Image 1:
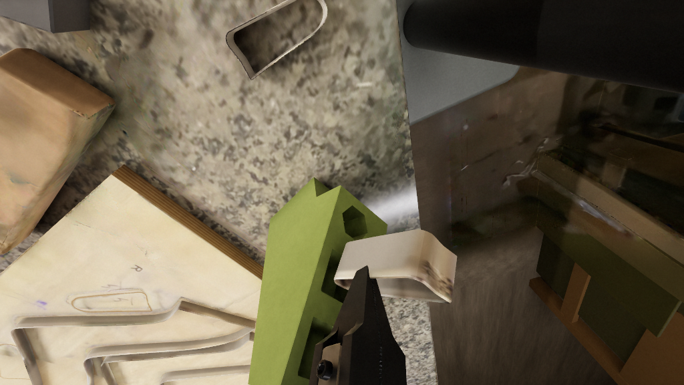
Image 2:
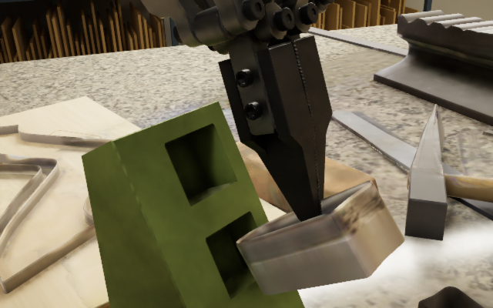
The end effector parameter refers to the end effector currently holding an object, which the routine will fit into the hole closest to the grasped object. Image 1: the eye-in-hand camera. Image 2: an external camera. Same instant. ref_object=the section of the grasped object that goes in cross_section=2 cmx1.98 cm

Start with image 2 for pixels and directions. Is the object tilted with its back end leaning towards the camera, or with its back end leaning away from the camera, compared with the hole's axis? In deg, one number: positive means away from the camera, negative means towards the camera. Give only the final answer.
-3

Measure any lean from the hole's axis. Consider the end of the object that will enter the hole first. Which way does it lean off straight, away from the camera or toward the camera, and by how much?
Away from the camera, 3°

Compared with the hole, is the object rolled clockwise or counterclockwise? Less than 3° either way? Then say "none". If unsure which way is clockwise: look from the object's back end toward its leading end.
none

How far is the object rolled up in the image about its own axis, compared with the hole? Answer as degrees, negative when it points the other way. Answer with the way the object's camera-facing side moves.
-1

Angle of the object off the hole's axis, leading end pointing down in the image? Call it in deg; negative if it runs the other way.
8

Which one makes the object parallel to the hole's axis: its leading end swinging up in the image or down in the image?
up

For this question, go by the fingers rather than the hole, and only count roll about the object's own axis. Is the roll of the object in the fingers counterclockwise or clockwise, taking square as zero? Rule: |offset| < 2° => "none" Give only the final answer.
none

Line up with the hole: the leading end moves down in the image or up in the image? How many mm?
2.9 mm up

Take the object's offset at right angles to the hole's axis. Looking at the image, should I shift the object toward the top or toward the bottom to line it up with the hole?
Shift it toward the top of the image.

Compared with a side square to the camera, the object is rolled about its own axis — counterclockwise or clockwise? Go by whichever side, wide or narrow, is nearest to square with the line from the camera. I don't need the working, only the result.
counterclockwise

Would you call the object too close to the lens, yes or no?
No

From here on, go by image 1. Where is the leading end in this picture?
[344, 267]

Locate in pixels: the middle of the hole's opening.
[342, 278]

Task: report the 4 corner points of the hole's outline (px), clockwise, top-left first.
[332, 248], [361, 268], [353, 309], [320, 290]

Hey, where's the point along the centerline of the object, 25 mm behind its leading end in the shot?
[379, 267]

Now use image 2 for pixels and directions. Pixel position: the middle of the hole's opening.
[241, 253]

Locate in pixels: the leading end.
[255, 260]

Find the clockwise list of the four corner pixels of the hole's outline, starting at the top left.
[204, 238], [250, 210], [274, 266], [230, 299]

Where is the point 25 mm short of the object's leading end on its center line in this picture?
[301, 246]

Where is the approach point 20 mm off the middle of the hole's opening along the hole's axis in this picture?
[278, 250]

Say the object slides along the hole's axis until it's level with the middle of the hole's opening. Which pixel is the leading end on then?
[250, 260]

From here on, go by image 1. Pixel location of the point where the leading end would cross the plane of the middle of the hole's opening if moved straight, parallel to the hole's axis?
[340, 268]

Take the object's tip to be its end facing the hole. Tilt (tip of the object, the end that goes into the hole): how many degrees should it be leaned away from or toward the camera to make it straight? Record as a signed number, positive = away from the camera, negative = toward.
-6°

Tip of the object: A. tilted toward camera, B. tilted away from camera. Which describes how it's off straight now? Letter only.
B
